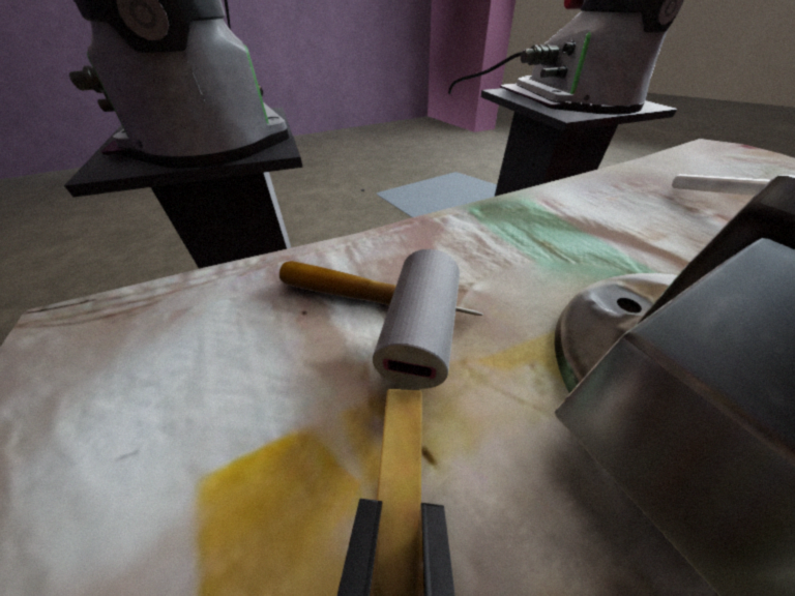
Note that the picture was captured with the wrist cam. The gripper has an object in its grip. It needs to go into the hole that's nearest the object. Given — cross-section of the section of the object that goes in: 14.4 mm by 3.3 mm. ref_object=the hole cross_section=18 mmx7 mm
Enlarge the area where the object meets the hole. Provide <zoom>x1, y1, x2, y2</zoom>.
<zoom>250, 280, 520, 550</zoom>
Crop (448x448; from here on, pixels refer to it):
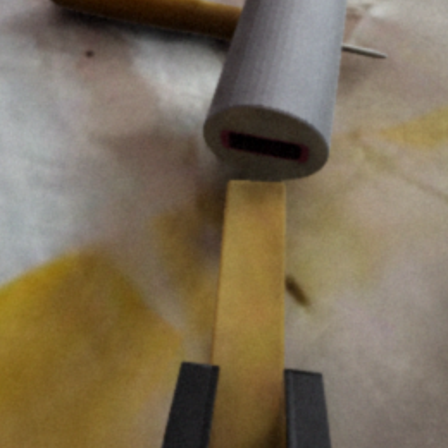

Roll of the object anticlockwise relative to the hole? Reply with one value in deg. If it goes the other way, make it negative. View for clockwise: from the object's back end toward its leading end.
-3

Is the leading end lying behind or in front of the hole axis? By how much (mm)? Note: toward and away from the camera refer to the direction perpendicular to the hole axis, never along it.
Behind, 1.9 mm

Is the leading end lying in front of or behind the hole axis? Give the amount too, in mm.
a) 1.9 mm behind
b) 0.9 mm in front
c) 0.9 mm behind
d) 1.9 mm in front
a

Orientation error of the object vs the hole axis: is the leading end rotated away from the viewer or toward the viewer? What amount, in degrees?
Toward, 8°

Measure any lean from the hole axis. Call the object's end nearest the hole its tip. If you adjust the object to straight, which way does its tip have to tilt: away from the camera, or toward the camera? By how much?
Away from the camera, 8 degrees

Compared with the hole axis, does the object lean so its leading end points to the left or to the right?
Left

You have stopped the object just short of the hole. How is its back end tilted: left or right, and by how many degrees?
Right, 9°
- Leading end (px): (256, 182)
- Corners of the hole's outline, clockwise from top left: (227, 131), (302, 145), (299, 161), (228, 147)
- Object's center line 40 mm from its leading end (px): (245, 393)
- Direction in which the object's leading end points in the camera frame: [0.07, -0.80, 0.59]
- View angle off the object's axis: 70°
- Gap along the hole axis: 8.6 mm
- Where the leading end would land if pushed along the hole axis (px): (263, 150)
